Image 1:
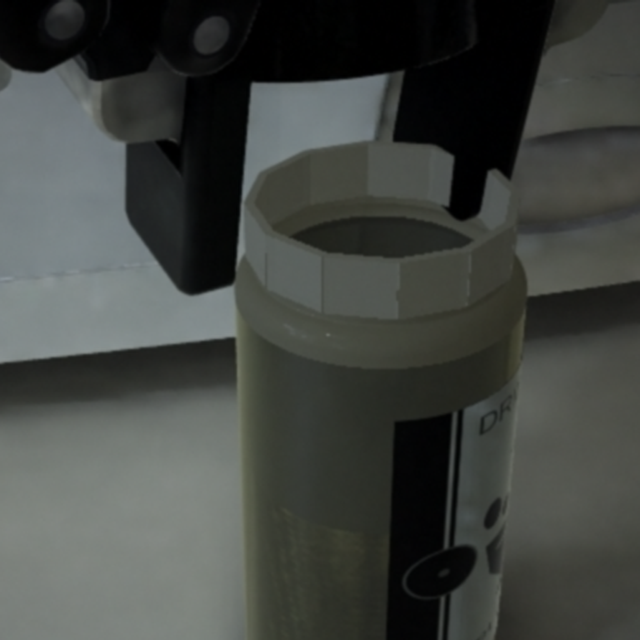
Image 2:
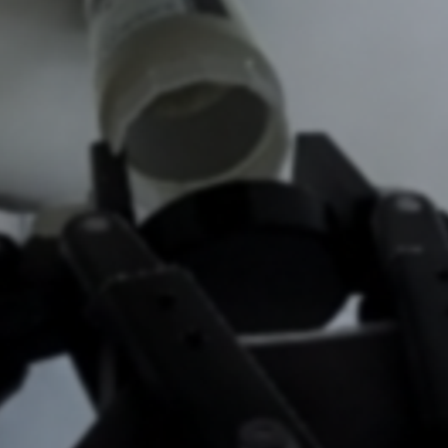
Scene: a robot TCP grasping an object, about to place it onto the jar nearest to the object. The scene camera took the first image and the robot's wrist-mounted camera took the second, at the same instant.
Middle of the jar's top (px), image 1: [381, 197]
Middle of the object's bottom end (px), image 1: [321, 37]
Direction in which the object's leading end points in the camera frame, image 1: [0.09, 0.88, 0.46]
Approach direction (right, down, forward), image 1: [0.04, 0.83, 0.56]
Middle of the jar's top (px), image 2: [202, 153]
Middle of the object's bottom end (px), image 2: [232, 257]
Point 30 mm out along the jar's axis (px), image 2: [230, 251]
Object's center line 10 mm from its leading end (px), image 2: [241, 297]
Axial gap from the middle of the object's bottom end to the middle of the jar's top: 20.6 mm
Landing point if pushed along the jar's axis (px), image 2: [214, 193]
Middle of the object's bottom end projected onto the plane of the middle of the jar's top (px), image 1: [320, 174]
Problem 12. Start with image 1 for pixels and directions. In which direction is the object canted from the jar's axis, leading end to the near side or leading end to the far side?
Near side
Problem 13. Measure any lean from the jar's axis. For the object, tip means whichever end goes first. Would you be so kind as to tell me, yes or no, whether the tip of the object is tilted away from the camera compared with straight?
No
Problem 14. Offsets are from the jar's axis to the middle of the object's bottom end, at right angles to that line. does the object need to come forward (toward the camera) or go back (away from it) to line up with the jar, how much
forward, 7.4 mm
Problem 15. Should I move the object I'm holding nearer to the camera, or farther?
I should move it nearer.
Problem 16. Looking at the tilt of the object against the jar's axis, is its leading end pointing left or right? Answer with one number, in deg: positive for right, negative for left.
3
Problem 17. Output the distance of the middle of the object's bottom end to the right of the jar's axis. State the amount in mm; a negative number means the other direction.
-8.7
